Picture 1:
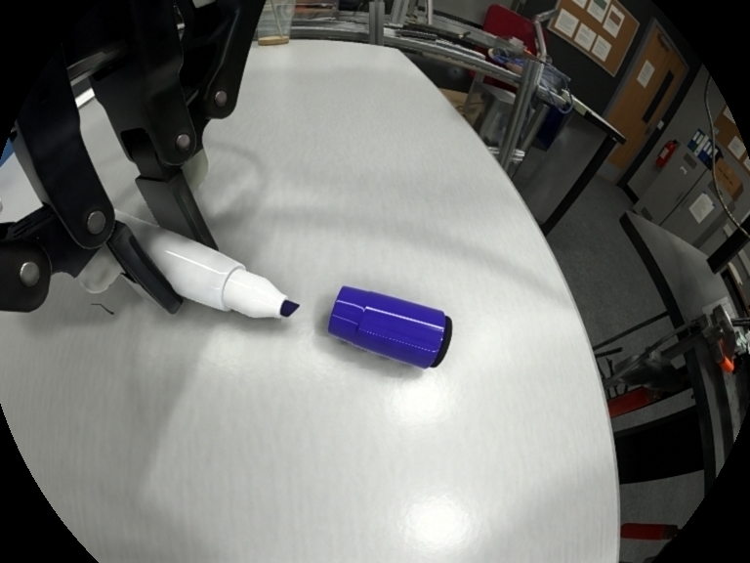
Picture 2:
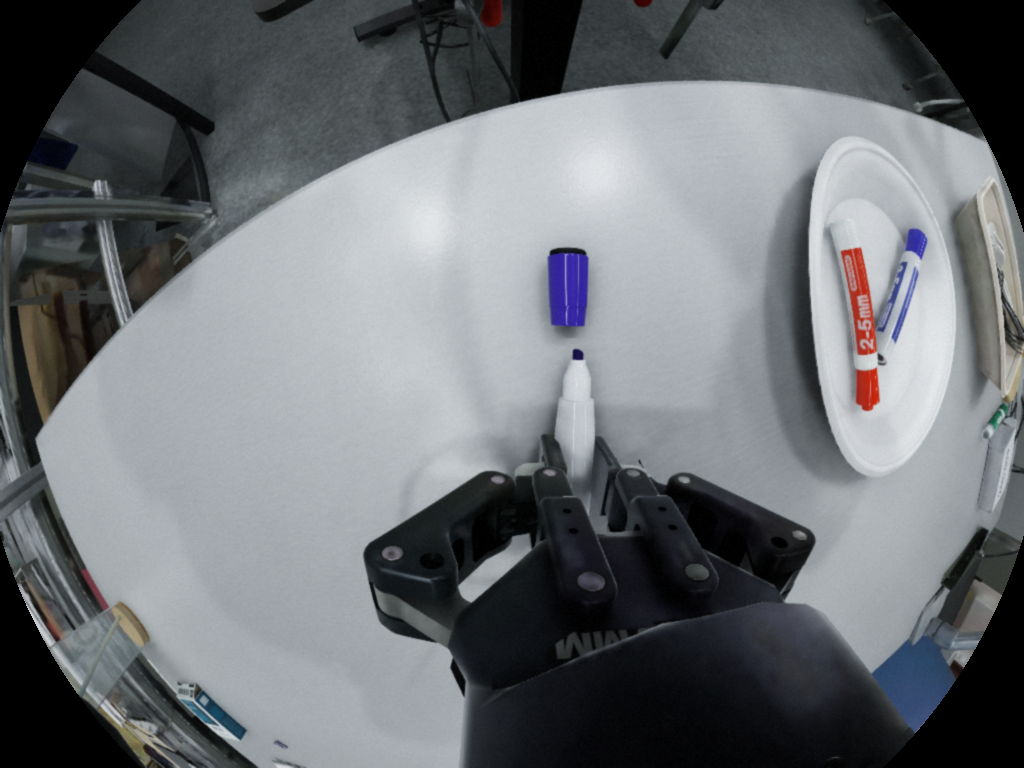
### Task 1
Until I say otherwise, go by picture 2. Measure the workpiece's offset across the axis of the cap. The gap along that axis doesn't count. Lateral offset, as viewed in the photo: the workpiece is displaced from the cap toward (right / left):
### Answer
Right
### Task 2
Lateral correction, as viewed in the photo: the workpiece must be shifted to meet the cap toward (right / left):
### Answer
Left
